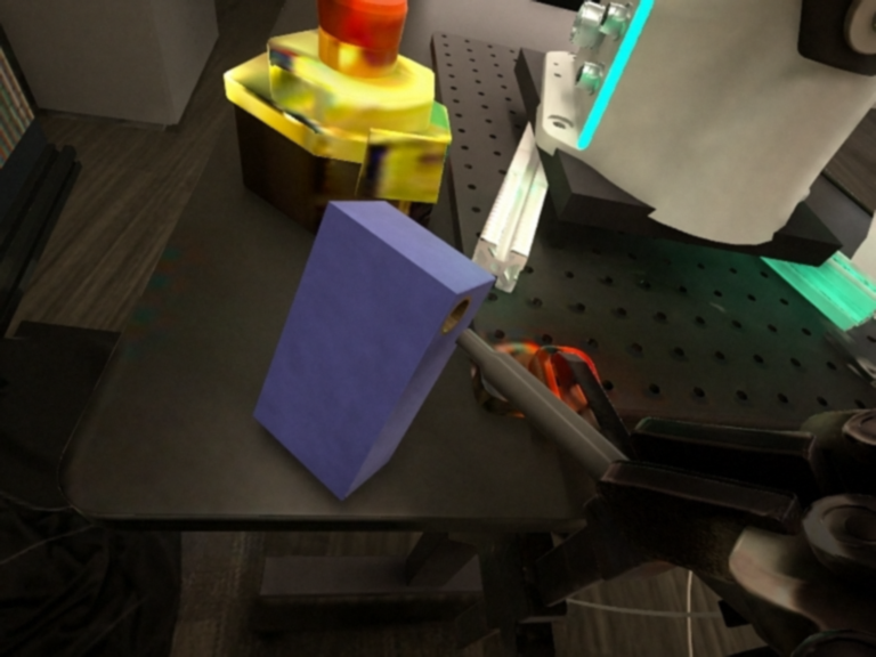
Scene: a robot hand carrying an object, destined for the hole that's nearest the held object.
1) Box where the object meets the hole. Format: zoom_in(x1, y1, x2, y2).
zoom_in(390, 230, 580, 420)
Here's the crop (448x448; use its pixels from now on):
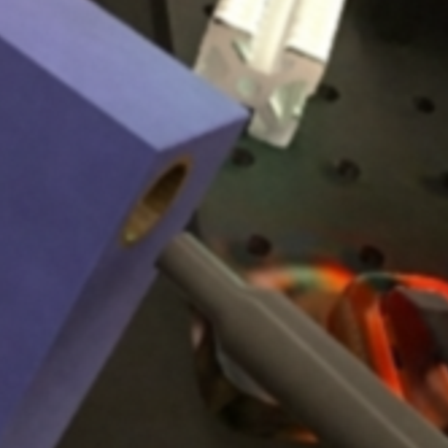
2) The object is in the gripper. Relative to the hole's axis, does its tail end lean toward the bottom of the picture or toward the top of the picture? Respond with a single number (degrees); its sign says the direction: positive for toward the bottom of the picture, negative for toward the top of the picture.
5
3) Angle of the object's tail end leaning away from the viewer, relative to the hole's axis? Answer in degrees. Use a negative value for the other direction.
-5
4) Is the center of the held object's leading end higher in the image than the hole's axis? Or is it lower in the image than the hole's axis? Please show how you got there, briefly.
Leading end at (171, 250), hole at (156, 201)
Gap along the axis ≈ 4.6 mm
Pushed straight in, it lands at (142, 228)
Its miss has a component of 29.9 px toward the bottom of the picture
Scale that way ≈ 8.14 px/mm
Offset = 29.9 / 8.14 = 3.7 mm
So: Lower
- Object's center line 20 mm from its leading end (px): (293, 360)
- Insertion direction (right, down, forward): [-0.77, -0.58, 0.27]
